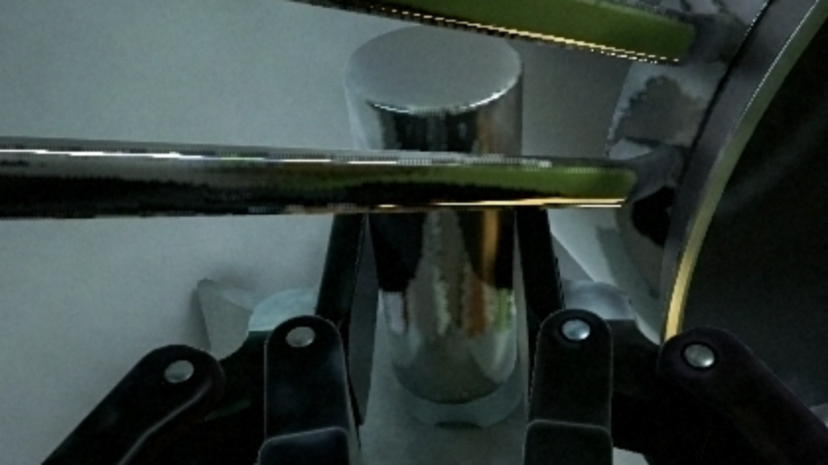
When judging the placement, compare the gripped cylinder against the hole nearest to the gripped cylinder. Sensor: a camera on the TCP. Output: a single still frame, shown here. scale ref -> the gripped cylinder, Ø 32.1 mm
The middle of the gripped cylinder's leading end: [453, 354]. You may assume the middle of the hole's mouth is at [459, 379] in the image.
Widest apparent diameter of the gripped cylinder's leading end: 126 px
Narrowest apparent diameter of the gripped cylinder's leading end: 98 px
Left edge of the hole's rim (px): [394, 376]
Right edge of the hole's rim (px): [524, 381]
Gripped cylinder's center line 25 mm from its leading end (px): [448, 285]
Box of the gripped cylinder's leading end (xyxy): [390, 307, 516, 406]
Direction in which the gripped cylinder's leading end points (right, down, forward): [0.03, 0.71, 0.70]
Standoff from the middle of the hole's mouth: 5 mm
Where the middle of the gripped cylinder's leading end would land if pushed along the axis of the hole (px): [452, 368]

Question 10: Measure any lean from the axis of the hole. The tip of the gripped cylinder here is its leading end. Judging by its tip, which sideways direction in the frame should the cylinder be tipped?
Left

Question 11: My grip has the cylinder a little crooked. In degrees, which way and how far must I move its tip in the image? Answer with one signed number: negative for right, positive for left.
4°

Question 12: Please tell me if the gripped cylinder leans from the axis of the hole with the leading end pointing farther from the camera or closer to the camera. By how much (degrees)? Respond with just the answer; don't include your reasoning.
7 deg farther

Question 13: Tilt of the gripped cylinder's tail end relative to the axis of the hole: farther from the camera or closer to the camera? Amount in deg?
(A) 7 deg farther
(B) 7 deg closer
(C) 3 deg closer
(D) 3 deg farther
B

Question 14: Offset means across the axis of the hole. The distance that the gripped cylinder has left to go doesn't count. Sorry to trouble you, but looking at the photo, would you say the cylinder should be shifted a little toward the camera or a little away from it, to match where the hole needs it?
toward
